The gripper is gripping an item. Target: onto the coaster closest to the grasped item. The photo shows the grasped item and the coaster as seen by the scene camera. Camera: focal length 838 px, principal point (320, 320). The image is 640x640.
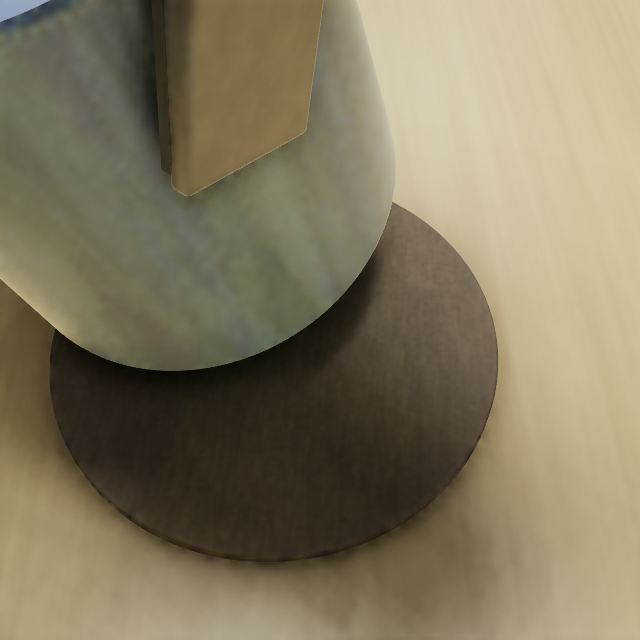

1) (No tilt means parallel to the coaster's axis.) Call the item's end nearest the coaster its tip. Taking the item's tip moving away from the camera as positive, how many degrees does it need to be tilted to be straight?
-10.0°
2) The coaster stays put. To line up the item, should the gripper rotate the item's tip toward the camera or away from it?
Rotate the tip 10.0° toward the camera.
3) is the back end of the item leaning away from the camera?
no
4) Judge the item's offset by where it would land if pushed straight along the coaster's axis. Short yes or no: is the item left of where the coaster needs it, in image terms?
Yes
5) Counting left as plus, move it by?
-12.2 mm
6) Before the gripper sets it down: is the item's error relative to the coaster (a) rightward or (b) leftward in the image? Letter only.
b
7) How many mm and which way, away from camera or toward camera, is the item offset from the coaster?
31.0 mm away from the camera.
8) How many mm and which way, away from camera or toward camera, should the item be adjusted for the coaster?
31.0 mm toward the camera.
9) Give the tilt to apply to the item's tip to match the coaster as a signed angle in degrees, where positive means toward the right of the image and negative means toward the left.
-12.4°
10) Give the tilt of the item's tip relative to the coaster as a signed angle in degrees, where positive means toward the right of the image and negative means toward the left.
+12.4°
